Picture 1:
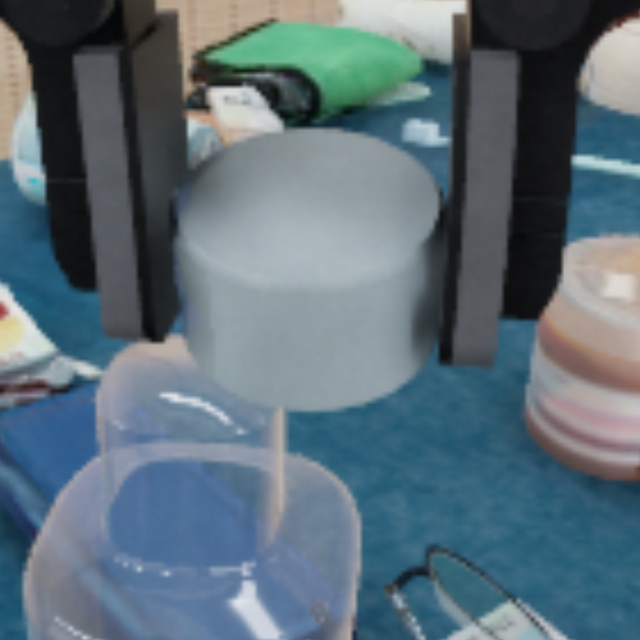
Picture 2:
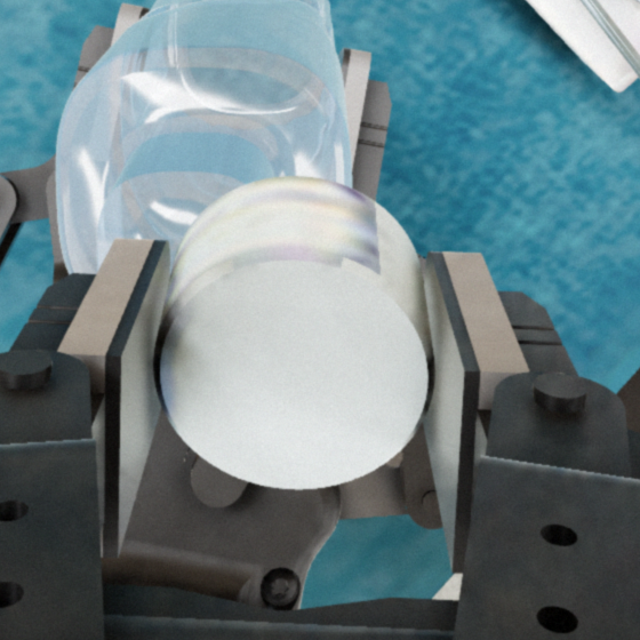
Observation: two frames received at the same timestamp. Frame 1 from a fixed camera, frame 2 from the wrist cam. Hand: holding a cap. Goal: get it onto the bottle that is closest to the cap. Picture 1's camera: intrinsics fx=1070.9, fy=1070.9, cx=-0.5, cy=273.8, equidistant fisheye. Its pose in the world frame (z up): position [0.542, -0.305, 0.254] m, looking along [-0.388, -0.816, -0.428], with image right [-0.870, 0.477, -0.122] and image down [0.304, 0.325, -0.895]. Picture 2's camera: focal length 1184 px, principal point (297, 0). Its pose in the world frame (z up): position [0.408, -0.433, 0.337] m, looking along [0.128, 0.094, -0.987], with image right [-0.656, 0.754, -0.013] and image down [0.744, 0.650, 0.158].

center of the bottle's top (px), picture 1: (191, 382)
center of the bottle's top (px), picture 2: (184, 260)
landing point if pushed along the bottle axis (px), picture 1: (309, 389)
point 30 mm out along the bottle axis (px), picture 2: (157, 357)
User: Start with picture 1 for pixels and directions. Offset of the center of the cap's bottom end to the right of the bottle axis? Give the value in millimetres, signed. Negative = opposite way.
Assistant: 15.9
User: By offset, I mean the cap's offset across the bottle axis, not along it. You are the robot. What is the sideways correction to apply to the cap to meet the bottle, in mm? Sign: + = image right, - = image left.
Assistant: -15.9 mm
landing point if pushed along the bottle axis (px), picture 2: (298, 259)
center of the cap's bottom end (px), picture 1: (310, 316)
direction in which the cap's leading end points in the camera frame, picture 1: [0.19, 0.79, 0.58]
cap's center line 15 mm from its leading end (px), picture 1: (308, 219)
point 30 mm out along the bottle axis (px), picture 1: (181, 175)
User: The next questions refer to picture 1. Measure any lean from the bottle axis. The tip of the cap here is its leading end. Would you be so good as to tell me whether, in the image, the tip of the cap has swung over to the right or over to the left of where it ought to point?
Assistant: It has swung 1.9° over to the right.
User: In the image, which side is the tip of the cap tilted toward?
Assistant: Right
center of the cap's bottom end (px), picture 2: (297, 291)
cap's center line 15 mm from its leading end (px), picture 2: (295, 363)
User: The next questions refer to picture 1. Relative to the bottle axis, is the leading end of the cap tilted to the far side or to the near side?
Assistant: far side
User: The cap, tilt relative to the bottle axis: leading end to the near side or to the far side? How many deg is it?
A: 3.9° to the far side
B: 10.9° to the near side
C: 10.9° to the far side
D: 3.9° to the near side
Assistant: C
